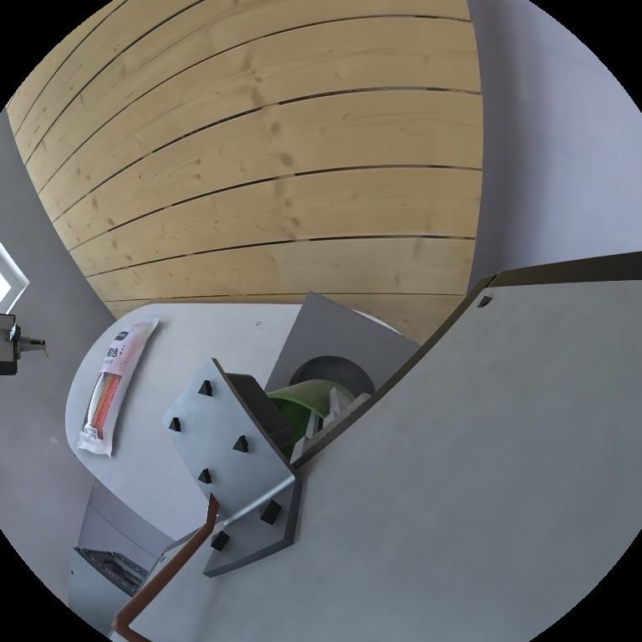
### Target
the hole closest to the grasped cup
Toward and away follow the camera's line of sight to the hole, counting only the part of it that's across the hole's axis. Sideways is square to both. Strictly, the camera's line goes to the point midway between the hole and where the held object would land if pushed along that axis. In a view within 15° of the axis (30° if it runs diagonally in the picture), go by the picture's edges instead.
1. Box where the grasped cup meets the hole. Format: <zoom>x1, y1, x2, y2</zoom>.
<zoom>240, 340, 430, 530</zoom>
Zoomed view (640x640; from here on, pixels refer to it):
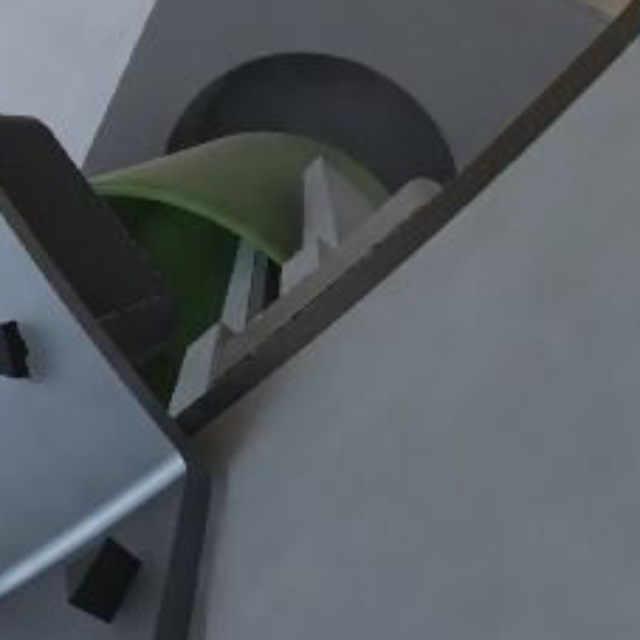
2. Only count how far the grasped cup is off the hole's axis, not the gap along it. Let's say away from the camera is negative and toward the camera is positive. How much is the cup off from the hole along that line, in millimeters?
-19.7 mm
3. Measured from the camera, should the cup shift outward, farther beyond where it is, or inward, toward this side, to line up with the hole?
Inward
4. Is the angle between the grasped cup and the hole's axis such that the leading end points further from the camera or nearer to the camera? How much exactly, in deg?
further, 7.0°
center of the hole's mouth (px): (305, 204)
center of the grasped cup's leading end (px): (269, 279)
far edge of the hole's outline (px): (231, 314)
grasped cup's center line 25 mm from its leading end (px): (241, 307)
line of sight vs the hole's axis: 22.1°
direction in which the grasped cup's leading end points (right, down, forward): [0.24, 0.12, 0.96]
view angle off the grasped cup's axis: 20.7°
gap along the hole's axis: 8.2 mm
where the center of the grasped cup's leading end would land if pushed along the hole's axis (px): (276, 267)
